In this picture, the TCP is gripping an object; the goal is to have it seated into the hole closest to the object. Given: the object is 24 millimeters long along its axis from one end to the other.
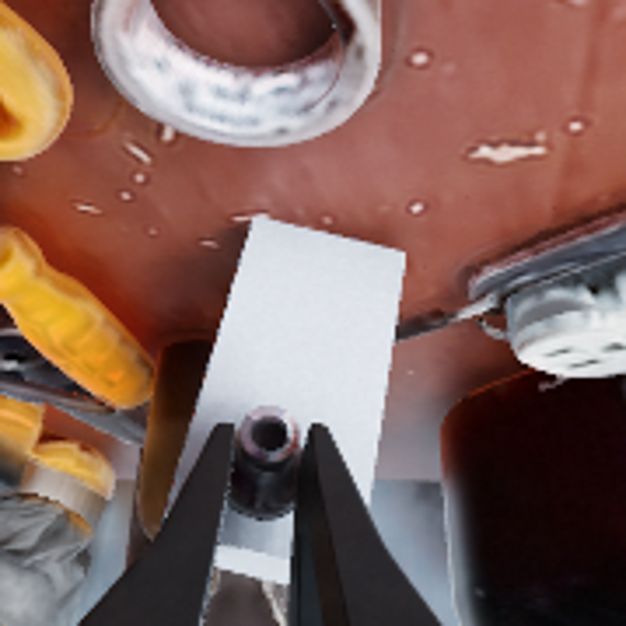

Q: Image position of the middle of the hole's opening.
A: [262, 473]
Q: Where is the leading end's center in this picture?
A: [261, 477]
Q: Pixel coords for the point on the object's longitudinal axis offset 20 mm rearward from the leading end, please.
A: [271, 442]
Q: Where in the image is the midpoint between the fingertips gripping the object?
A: [267, 445]
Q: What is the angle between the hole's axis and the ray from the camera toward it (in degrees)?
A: 16°
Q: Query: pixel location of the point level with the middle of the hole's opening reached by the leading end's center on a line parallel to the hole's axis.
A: [260, 482]
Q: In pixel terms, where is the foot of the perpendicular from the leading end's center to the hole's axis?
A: [263, 468]
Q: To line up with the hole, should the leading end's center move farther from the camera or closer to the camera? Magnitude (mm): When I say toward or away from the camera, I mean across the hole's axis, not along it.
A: Farther, 1.8 mm
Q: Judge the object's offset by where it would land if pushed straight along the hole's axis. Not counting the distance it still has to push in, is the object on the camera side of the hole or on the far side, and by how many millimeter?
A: On the camera side, 1.8 mm.
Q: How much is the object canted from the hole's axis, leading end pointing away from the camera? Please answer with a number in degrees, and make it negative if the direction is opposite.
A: -2
